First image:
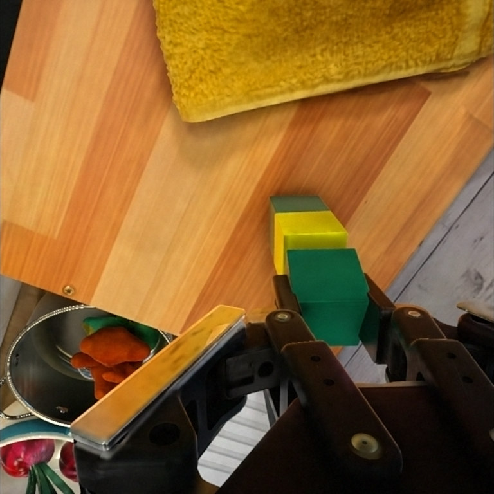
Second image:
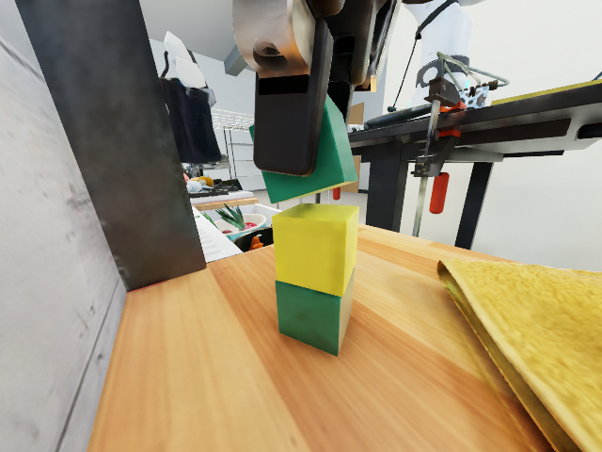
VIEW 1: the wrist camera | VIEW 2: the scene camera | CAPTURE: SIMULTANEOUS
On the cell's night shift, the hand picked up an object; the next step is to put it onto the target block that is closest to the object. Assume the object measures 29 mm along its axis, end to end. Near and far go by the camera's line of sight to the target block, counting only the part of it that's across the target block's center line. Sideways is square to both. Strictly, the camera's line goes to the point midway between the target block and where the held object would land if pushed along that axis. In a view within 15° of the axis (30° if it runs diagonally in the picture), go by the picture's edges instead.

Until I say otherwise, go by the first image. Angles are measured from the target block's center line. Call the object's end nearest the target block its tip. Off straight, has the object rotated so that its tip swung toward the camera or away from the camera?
Toward the camera
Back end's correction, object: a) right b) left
a
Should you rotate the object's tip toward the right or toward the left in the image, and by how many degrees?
Toward the left, 10.3°
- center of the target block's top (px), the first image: x=314, y=263
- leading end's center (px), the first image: x=317, y=272
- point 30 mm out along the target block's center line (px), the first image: x=332, y=298
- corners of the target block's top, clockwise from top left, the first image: x=283, y=235, x=348, y=232, x=342, y=288, x=282, y=292
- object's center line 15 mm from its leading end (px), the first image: x=322, y=298
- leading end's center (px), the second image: x=317, y=191
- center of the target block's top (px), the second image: x=319, y=210
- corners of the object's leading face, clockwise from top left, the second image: x=270, y=204, x=344, y=181, x=358, y=180, x=302, y=197
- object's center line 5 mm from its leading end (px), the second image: x=314, y=180
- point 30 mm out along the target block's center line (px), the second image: x=319, y=131
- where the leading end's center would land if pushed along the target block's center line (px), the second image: x=317, y=209
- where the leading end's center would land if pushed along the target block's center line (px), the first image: x=313, y=264
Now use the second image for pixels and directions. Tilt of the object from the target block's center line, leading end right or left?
right
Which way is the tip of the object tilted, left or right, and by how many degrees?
Right, 14.9 degrees
